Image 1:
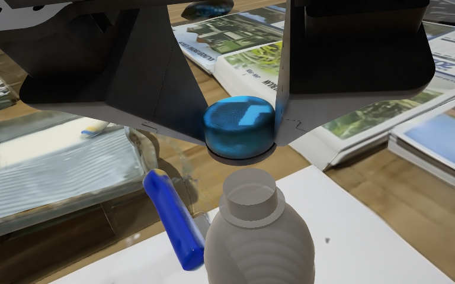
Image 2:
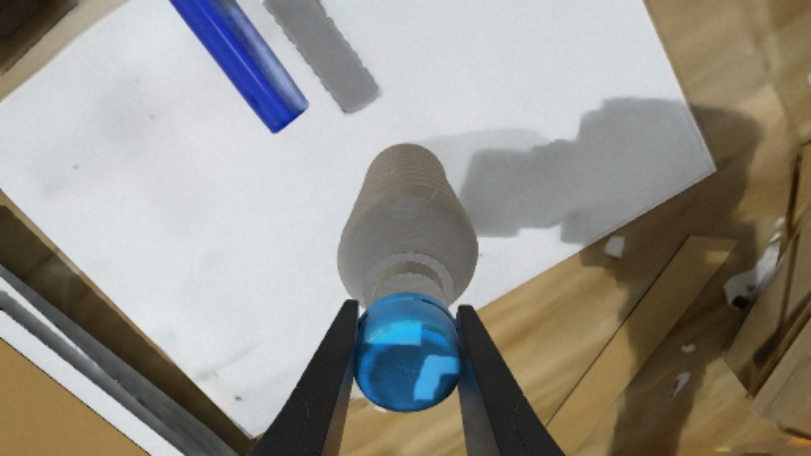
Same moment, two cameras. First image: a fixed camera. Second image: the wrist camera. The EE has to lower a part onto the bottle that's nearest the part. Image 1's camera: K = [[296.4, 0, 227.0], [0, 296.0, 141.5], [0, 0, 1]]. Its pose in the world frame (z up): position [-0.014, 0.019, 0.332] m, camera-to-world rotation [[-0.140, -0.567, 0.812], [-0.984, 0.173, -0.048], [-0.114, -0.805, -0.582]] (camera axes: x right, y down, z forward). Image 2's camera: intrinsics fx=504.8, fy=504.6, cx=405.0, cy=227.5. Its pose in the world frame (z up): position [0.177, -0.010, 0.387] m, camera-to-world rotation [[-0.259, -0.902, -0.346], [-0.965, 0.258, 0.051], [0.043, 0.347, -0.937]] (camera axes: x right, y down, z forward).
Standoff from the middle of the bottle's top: 24 mm
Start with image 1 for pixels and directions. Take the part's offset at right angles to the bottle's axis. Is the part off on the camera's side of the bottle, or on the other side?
the other side
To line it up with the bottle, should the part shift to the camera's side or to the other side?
the camera's side
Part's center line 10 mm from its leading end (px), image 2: (408,357)
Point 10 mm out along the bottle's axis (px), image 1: (247,169)
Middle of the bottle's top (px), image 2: (408,306)
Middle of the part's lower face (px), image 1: (241,142)
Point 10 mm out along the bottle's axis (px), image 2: (409,320)
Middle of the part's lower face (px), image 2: (406,338)
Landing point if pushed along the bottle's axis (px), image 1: (245,181)
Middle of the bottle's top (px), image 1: (249,185)
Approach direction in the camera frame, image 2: [-0.04, -0.35, 0.94]
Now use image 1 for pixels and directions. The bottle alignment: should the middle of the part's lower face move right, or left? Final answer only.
Right
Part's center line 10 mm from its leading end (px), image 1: (239,124)
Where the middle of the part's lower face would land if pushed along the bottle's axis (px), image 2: (403,300)
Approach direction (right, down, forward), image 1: [0.11, 0.80, 0.58]
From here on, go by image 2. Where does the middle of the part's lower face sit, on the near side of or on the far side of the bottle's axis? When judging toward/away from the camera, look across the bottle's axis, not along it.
Near side
